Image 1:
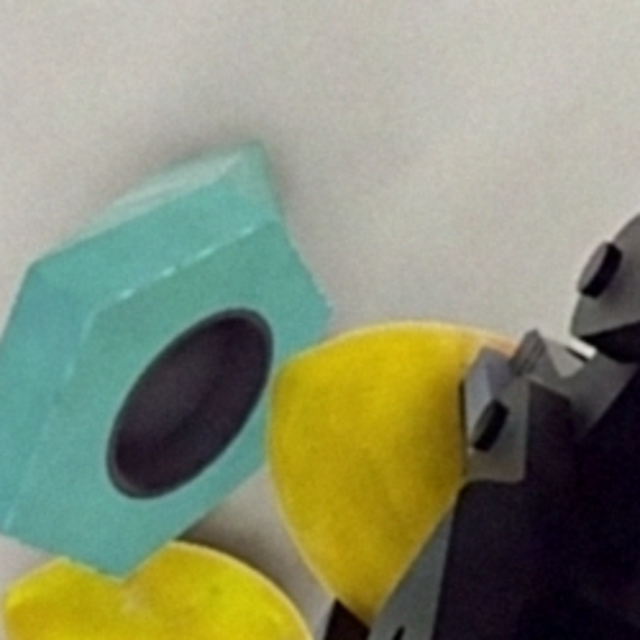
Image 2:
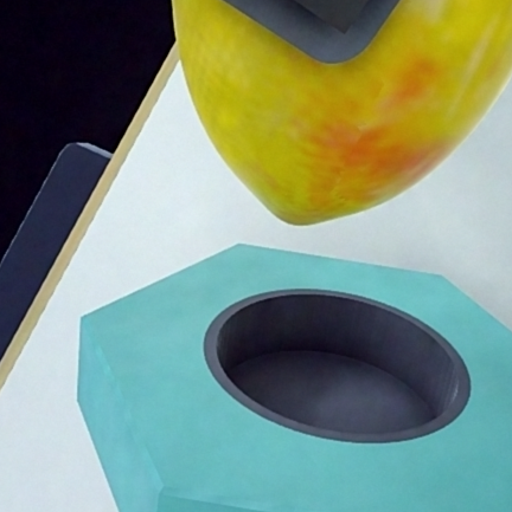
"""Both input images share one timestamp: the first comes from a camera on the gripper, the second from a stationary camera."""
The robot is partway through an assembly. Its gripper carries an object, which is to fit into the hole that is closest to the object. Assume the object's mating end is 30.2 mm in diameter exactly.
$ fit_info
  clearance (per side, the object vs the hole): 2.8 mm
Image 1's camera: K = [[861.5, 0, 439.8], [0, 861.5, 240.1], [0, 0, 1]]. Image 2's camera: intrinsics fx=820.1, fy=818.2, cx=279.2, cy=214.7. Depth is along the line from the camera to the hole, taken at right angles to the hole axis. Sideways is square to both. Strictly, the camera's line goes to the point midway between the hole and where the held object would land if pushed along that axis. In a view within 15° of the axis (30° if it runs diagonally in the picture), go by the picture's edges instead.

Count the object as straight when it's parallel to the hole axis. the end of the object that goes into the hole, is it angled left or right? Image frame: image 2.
left
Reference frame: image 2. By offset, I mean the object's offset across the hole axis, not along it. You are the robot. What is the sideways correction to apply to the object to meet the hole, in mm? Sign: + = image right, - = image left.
+9.9 mm
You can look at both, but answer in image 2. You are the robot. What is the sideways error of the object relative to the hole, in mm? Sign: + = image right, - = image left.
-9.9 mm
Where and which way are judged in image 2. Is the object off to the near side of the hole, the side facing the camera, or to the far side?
far
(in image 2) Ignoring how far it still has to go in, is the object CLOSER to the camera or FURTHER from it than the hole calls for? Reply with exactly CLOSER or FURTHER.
FURTHER
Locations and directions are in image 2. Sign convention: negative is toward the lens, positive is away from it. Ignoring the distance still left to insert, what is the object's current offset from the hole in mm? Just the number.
11.4
